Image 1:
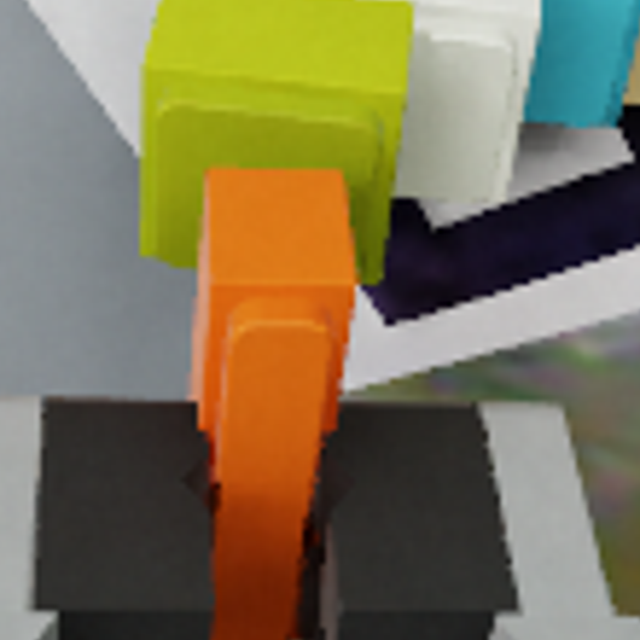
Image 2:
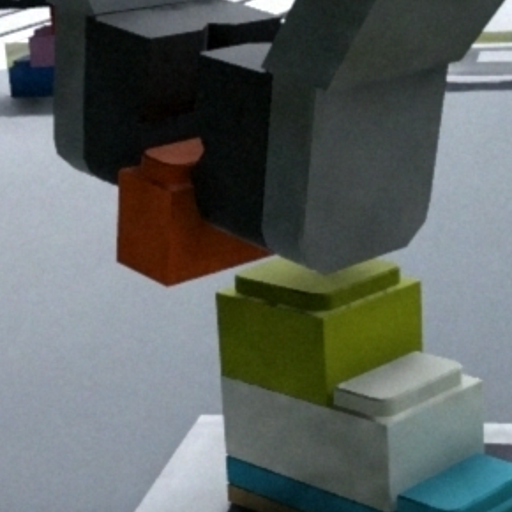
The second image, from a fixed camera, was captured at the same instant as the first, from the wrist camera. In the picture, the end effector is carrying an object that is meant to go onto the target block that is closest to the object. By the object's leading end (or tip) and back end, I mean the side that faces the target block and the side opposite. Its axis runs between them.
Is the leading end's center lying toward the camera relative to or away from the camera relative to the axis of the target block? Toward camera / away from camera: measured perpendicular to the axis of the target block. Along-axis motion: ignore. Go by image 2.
toward

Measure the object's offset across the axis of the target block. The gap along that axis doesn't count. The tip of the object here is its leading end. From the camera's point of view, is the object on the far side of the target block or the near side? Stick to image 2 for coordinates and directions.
The near side

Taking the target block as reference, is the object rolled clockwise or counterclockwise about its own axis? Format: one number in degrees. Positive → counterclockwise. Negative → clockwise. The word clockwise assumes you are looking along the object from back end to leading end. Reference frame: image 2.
-1

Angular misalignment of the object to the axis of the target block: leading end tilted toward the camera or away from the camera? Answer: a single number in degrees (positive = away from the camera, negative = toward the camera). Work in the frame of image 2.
6

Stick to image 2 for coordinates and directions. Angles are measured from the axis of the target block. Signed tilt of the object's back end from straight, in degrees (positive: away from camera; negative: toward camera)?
-6°

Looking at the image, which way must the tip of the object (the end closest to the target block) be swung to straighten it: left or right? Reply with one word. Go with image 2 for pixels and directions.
right

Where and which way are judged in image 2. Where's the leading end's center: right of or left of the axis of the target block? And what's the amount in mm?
left, 6 mm

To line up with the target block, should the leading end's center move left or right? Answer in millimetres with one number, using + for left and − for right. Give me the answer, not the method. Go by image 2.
-6

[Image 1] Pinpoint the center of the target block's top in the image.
[262, 200]

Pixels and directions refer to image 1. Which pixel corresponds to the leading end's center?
[253, 365]

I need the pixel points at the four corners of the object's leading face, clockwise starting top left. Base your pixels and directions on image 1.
[206, 165], [343, 169], [292, 528], [179, 526]

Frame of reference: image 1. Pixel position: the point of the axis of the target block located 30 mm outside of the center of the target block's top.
[191, 595]

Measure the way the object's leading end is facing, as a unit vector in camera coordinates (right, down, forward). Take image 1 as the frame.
[-0.04, -0.68, 0.73]

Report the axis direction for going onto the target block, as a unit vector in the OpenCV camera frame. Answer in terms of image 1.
[0.13, -0.68, 0.72]

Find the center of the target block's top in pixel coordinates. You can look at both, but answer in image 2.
[316, 269]

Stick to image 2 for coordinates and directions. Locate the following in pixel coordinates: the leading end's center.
[259, 240]

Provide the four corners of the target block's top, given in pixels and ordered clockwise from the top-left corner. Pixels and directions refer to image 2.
[225, 274], [312, 244], [408, 263], [320, 296]

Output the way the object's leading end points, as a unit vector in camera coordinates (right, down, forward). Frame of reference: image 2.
[-0.04, 0.92, 0.39]

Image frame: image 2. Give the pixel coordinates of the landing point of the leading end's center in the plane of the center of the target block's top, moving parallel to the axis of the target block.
[262, 290]

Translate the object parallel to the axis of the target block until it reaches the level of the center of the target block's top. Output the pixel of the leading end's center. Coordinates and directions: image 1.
[263, 305]
